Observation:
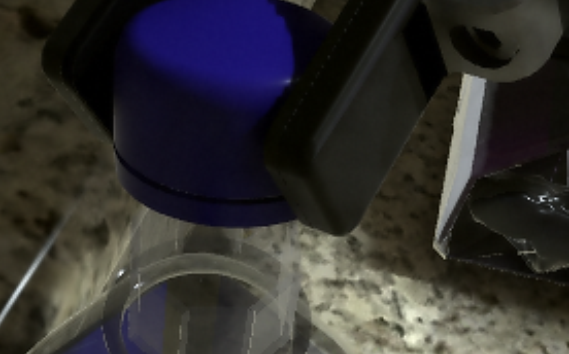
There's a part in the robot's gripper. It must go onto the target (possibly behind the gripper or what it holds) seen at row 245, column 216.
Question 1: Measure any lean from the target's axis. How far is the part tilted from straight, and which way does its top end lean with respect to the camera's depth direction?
18 degrees, top end away from the camera

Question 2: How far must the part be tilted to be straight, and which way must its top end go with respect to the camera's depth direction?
18 degrees, top end toward the camera

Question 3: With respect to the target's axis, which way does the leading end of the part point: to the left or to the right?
right

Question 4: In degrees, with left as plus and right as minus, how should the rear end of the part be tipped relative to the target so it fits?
-4°

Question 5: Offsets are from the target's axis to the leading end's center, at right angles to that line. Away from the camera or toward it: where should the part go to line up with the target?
Toward it

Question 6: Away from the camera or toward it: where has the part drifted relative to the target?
Away from it

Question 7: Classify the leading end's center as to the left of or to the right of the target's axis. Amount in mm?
right, 0.8 mm
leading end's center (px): (231, 166)
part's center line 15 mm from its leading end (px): (235, 65)
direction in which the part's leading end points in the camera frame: [-0.11, 0.83, 0.54]
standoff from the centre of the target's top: 14.0 mm
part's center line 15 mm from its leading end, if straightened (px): (240, 87)
